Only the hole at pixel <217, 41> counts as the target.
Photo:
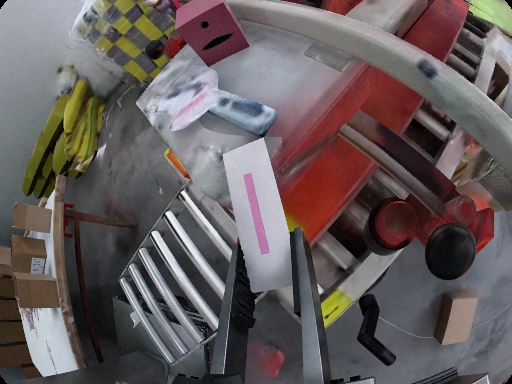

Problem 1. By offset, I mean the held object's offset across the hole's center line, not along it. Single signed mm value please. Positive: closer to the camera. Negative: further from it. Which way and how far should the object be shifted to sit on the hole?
9
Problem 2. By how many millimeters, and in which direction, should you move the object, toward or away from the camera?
9 mm toward the camera
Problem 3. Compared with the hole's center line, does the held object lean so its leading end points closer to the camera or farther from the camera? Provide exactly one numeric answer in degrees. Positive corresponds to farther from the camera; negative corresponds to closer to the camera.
-1
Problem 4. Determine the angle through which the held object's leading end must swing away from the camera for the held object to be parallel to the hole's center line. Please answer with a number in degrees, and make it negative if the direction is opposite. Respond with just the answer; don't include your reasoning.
1
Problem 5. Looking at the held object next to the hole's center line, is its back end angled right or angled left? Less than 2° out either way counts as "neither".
neither
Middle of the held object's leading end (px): (242, 146)
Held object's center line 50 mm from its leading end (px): (259, 221)
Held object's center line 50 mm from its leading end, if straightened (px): (260, 220)
